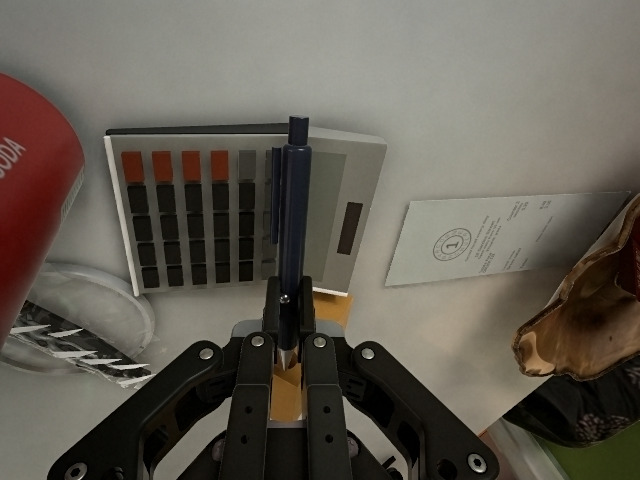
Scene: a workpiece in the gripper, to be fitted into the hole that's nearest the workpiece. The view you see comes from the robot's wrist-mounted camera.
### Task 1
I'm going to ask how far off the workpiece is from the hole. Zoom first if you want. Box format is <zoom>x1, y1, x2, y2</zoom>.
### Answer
<zoom>210, 290, 340, 420</zoom>
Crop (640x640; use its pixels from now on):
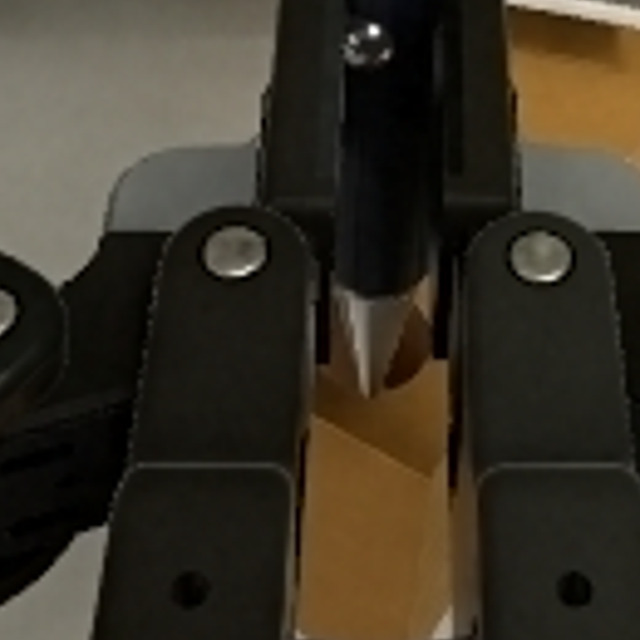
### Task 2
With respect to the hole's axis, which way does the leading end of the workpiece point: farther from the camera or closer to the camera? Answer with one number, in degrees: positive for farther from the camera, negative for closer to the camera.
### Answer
-11
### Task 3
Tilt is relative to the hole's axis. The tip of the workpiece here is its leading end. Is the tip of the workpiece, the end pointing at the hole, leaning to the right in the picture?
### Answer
Yes
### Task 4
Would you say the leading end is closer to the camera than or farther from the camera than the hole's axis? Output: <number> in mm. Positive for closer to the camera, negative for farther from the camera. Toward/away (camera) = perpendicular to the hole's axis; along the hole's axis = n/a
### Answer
+7.9
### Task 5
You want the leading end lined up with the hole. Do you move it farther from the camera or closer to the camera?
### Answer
farther
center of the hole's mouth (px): (370, 338)
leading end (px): (370, 393)
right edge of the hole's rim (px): (431, 343)
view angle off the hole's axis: 34°
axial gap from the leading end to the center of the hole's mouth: 1.0 mm
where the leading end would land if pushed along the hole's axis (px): (369, 398)
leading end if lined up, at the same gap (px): (371, 333)
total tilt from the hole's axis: 11°
